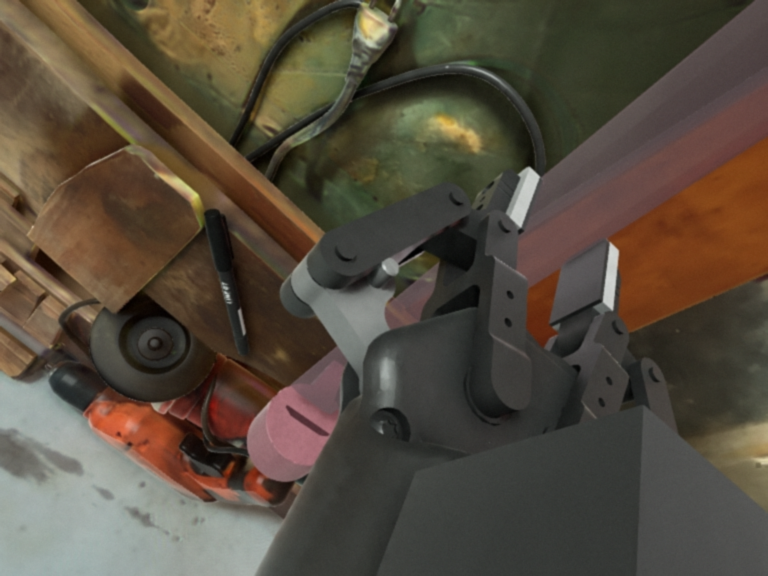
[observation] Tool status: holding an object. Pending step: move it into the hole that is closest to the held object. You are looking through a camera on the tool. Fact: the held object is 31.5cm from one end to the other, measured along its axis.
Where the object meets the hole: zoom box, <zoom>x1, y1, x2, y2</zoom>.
<zoom>250, 360, 350, 460</zoom>
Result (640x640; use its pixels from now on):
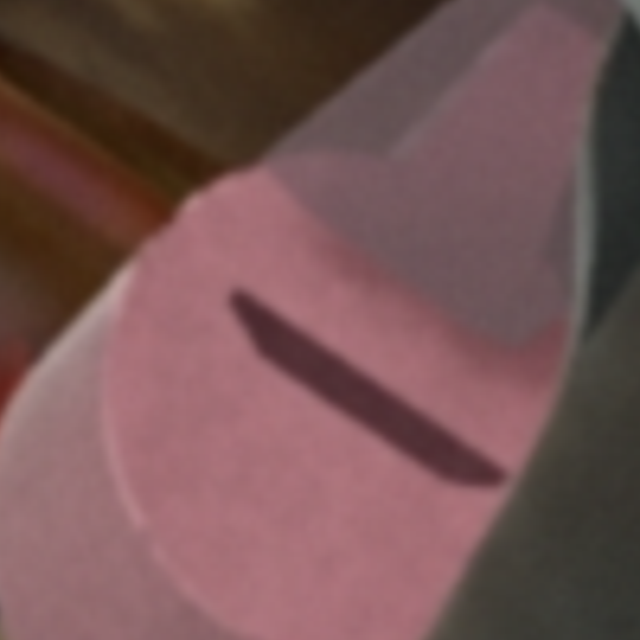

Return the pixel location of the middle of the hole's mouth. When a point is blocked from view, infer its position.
[364, 400]

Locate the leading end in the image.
[386, 258]

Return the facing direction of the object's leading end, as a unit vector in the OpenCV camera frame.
[-0.54, 0.47, 0.70]

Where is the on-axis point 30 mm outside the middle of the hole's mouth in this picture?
[471, 308]

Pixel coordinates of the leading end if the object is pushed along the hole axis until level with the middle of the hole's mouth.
[315, 324]

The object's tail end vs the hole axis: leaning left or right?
Right

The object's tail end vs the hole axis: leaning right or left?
Right

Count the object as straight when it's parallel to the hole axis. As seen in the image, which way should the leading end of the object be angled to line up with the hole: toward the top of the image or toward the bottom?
bottom

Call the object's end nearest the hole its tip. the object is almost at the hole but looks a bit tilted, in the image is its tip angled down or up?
its tip is angled up.

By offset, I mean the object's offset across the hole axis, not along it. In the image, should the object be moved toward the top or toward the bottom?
Bottom

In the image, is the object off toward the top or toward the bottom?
Top
